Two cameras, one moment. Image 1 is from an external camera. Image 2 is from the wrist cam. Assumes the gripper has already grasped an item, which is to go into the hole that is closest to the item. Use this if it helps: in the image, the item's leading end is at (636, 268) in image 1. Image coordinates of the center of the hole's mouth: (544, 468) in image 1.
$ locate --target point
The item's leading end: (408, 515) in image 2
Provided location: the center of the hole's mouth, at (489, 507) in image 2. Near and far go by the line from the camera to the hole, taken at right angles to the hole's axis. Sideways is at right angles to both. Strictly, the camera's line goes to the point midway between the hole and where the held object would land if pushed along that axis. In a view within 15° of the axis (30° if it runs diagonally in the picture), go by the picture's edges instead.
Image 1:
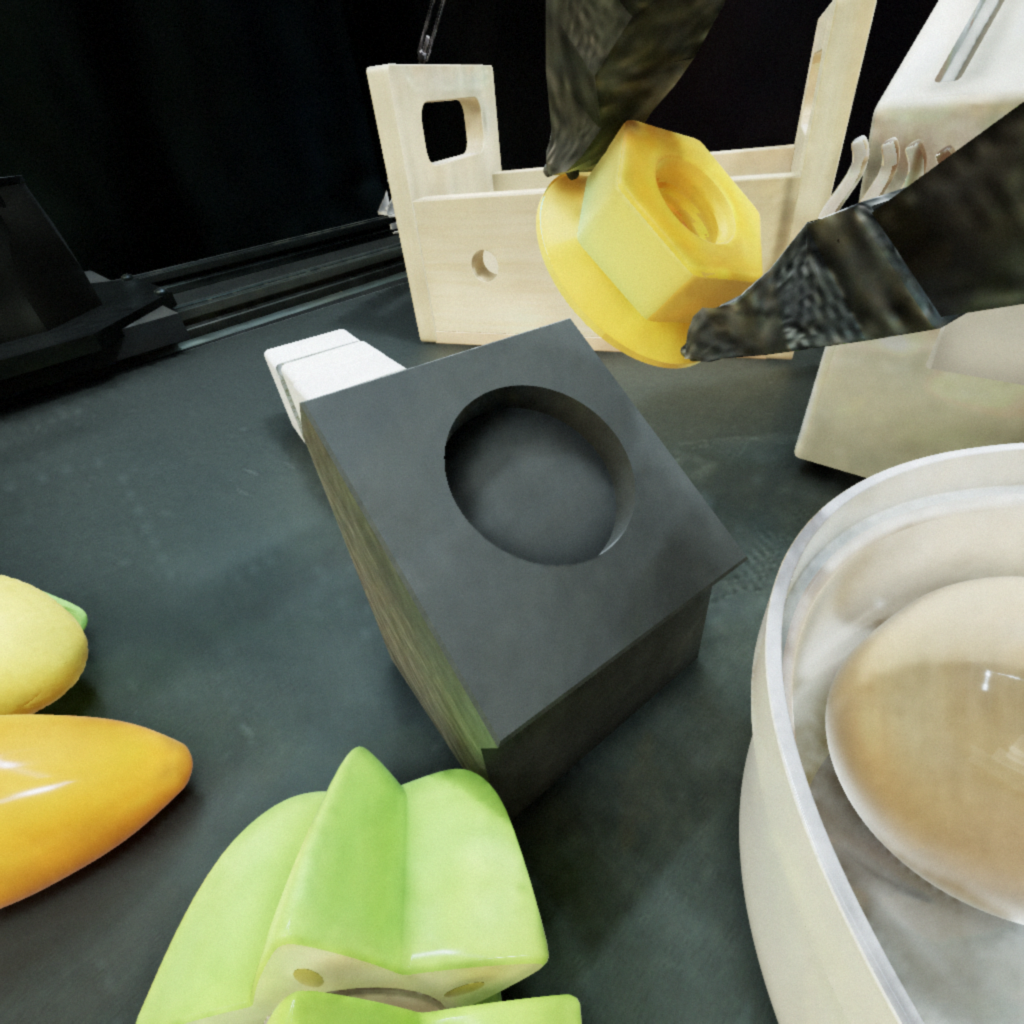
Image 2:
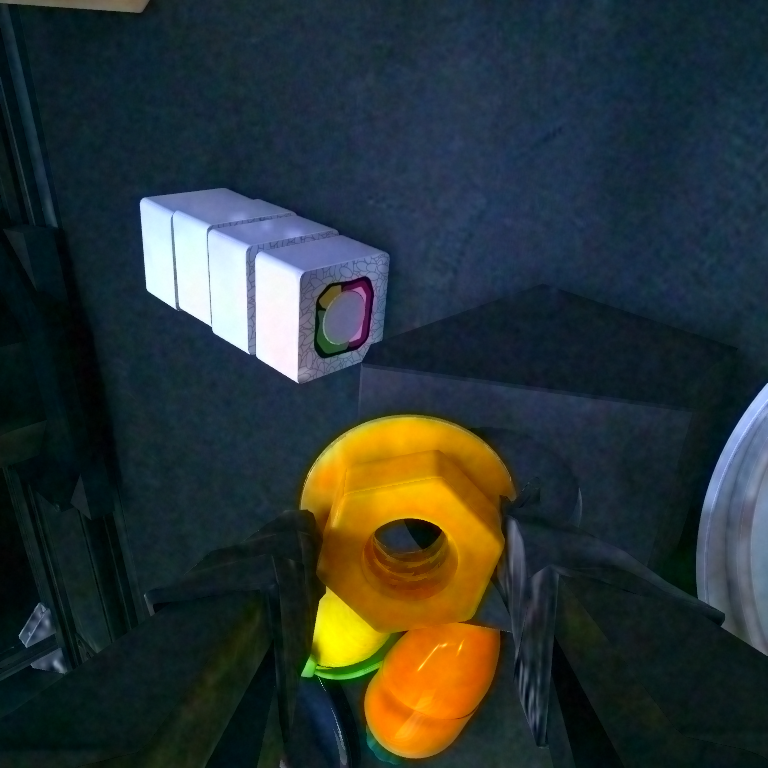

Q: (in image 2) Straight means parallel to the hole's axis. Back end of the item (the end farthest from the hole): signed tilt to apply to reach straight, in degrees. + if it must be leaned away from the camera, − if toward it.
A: 5°
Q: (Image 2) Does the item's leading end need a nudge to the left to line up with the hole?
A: No
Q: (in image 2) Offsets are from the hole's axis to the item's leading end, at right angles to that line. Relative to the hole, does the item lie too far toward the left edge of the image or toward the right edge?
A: It lies too far toward the left edge.
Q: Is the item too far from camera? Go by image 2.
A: No
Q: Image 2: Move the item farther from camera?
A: Yes
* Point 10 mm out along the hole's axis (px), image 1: (566, 439)
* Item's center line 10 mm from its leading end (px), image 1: (683, 215)
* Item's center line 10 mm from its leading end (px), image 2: (409, 550)
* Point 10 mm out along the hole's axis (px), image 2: (487, 536)
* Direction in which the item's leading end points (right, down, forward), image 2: [0.02, -0.33, 0.94]
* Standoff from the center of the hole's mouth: 28.4 mm
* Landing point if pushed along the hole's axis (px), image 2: (427, 431)
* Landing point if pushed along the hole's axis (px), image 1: (564, 383)
